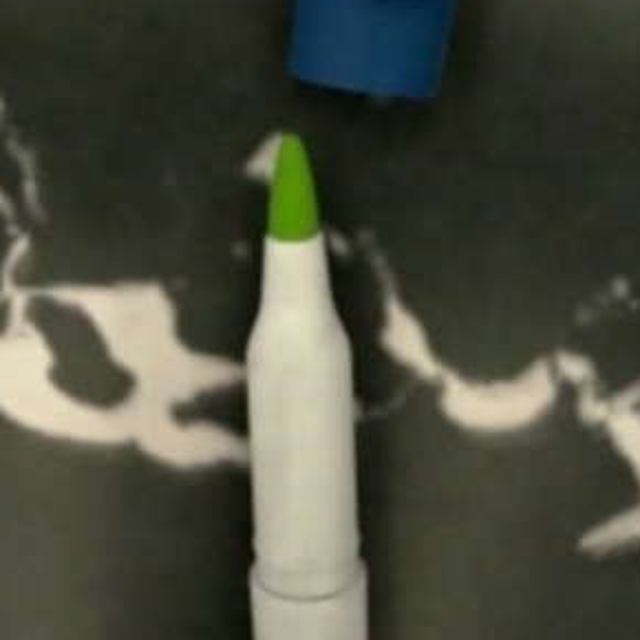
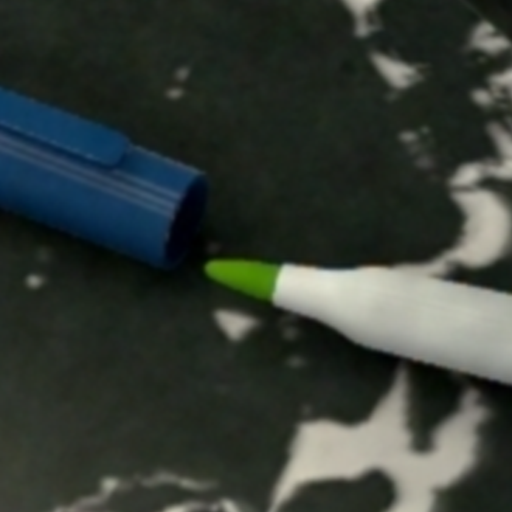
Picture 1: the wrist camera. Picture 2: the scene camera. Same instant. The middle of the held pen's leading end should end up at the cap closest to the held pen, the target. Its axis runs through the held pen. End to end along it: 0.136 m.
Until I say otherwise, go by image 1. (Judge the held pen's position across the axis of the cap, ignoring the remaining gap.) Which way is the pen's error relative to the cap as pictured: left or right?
Left

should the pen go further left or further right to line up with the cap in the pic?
further right

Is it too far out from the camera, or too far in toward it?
Too far in toward the camera, 0.9 mm.

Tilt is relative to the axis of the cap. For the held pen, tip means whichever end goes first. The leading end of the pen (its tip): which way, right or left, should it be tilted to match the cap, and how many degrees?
Right, 10°
